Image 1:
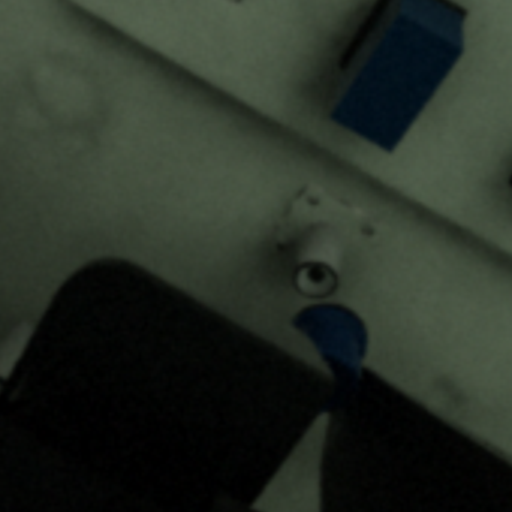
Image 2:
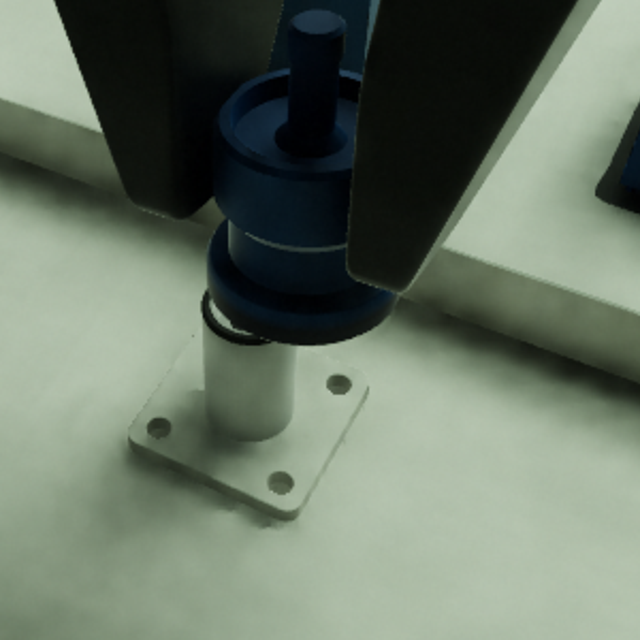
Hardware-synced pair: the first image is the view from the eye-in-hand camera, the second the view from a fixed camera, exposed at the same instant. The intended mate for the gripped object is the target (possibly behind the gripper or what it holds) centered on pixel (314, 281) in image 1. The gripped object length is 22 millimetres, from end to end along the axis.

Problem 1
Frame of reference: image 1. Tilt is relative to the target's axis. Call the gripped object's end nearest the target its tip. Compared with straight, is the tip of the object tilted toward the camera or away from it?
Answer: The tip is tilted 6° away from the camera.

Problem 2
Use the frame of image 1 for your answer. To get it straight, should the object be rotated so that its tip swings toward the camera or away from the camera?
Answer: Toward the camera

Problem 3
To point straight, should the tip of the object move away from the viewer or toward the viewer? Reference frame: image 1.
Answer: toward

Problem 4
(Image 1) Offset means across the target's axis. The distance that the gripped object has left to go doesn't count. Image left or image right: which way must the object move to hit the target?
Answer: Image left

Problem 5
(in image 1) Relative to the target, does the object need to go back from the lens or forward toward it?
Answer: Forward toward the lens, 5.0 mm.

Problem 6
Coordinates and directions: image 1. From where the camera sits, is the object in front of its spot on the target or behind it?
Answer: behind

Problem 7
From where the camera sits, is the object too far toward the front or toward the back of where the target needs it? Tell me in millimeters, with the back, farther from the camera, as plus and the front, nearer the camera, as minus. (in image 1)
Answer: +5.0 mm
